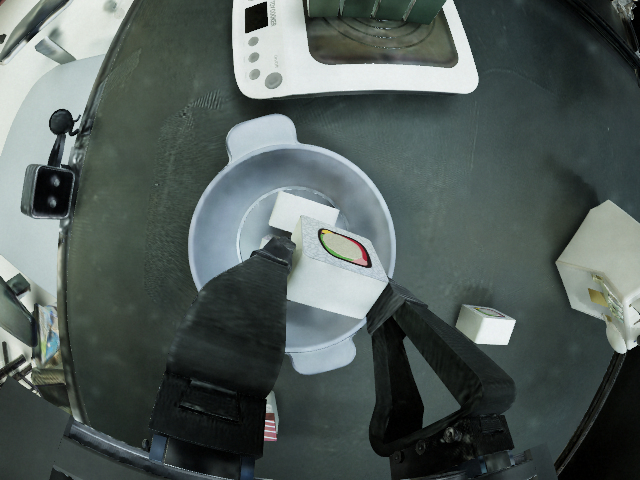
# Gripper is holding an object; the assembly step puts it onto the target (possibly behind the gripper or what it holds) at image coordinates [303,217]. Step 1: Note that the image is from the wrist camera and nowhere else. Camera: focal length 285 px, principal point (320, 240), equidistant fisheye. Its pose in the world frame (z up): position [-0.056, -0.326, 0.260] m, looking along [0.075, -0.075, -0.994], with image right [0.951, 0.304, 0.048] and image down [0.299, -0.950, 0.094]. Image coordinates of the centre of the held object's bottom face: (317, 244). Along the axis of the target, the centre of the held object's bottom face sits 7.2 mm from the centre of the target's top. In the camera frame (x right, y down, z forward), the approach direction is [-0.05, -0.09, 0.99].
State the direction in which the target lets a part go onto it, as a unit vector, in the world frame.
[0.00, 0.00, -1.00]
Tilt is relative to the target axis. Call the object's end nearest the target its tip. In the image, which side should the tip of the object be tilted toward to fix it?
Right
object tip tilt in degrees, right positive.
-2
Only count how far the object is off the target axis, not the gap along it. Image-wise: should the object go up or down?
Up
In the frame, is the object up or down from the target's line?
It's down from the line in the frame.
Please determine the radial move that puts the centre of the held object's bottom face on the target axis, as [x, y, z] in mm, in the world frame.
[-12.1, 12.1, 0.0]
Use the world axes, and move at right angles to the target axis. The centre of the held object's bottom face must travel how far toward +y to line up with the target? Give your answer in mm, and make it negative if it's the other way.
12.1
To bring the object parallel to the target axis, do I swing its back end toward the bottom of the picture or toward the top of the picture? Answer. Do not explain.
Up
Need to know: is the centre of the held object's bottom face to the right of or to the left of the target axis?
Right
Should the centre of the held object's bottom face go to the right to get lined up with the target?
No
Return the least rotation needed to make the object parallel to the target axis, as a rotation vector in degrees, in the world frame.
[-21, -9, 0]
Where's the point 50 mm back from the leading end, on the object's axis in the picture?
(326, 304)
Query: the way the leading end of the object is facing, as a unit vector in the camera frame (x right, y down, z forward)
[-0.09, -0.48, 0.87]
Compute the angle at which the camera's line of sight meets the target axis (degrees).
1°
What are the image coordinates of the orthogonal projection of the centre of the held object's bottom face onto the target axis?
(303, 217)
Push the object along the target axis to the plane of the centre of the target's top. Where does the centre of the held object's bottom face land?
(316, 243)
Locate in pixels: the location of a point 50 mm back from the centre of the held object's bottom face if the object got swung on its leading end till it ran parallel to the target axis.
(322, 259)
